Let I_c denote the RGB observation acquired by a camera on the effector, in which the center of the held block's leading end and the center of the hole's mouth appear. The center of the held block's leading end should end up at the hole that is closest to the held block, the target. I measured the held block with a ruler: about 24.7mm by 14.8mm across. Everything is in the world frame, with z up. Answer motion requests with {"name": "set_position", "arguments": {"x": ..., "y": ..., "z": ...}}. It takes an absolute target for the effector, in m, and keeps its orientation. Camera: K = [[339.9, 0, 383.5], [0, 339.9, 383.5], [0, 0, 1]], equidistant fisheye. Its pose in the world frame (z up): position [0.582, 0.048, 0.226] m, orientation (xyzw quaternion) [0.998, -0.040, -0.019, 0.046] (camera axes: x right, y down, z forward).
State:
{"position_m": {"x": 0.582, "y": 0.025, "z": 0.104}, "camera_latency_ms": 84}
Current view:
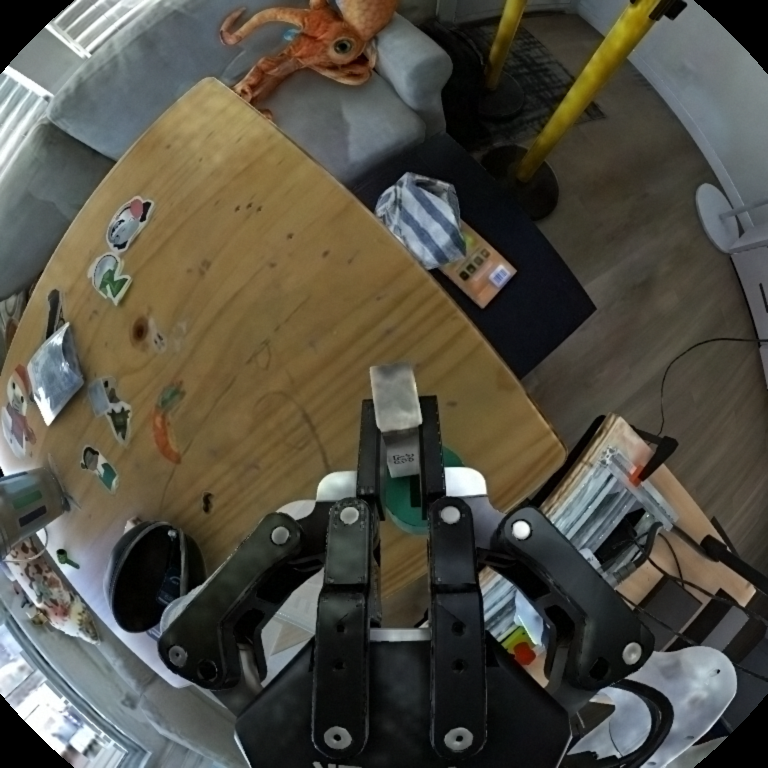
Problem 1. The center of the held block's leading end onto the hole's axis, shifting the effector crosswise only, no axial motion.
{"name": "set_position", "arguments": {"x": 0.593, "y": 0.012, "z": 0.114}}
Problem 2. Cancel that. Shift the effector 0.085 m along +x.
{"name": "set_position", "arguments": {"x": 0.667, "y": 0.025, "z": 0.104}}
